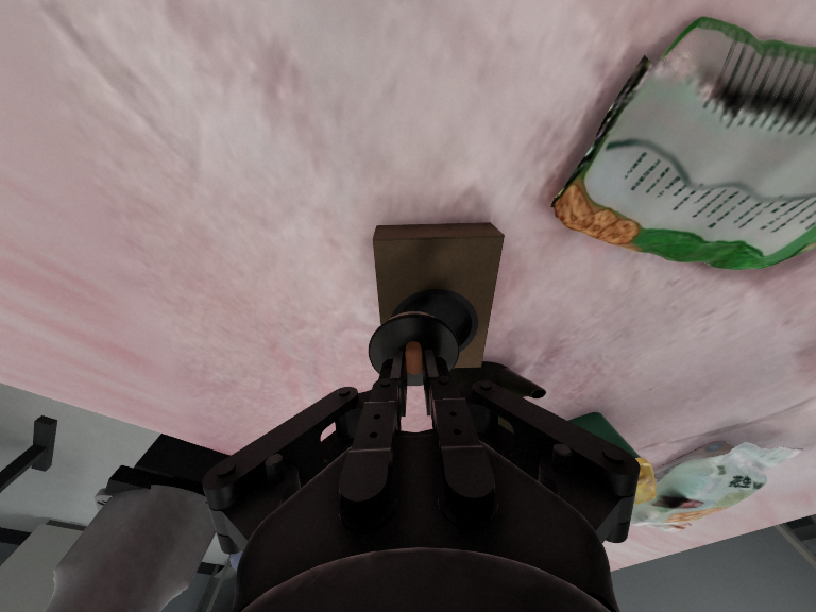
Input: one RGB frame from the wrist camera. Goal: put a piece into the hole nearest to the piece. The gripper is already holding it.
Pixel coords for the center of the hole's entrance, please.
[433, 327]
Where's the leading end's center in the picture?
[413, 341]
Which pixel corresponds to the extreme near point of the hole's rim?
[430, 295]
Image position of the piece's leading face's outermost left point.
[378, 344]
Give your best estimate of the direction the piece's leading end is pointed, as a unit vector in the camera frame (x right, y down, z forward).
[-0.01, -0.50, 0.86]
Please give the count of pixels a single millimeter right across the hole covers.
1.3
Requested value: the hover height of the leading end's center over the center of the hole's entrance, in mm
24
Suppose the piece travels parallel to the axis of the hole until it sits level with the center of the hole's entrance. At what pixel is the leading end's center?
[412, 320]
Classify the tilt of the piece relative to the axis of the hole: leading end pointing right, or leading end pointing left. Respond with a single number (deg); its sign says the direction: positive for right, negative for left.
0
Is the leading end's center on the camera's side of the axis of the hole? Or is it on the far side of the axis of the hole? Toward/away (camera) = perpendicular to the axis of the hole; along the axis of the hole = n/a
camera's side
